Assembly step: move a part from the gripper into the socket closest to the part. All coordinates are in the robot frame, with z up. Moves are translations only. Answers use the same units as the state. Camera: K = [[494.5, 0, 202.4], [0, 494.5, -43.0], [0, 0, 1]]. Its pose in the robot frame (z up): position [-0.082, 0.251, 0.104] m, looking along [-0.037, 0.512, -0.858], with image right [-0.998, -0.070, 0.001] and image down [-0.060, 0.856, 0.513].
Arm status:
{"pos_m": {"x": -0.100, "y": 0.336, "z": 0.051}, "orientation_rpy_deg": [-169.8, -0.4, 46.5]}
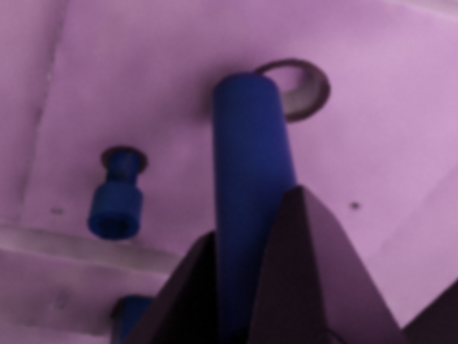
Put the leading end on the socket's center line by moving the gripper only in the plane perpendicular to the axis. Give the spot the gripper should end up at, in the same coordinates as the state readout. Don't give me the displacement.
{"x": -0.111, "y": 0.340, "z": 0.051}
